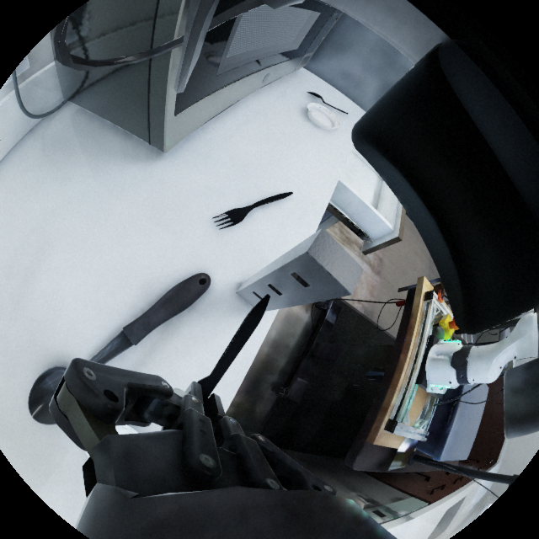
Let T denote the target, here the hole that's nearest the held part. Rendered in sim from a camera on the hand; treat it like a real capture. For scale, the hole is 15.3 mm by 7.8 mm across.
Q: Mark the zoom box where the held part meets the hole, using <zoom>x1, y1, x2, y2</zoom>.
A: <zoom>230, 260, 330, 360</zoom>
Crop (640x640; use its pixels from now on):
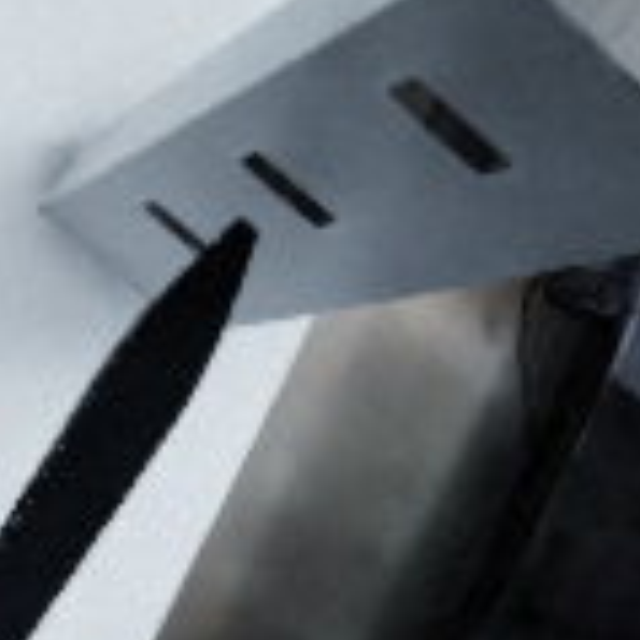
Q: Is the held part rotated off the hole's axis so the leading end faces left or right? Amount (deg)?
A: Left, 3 degrees
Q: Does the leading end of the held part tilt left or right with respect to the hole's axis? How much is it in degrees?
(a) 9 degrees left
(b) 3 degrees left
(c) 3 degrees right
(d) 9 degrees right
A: b
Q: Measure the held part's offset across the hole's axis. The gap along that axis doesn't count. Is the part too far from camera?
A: Yes
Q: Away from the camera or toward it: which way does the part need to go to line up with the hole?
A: toward
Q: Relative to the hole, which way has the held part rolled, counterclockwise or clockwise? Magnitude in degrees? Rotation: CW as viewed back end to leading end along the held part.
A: Can't tell exactly from this view: somewhere between 30 degrees clockwise and 6 degrees counterclockwise. A closer look or another angle would help.
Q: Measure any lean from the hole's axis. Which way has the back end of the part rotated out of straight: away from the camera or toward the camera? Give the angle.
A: Toward the camera, 12°
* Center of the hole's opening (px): (287, 190)
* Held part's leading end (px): (247, 225)
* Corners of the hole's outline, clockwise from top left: (236, 160), (256, 150), (339, 221), (316, 228)
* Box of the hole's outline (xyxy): [236, 150, 339, 228]
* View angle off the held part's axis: 59 degrees
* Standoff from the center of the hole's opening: 5 mm
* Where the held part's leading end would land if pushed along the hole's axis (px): (267, 198)
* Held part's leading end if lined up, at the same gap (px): (267, 218)
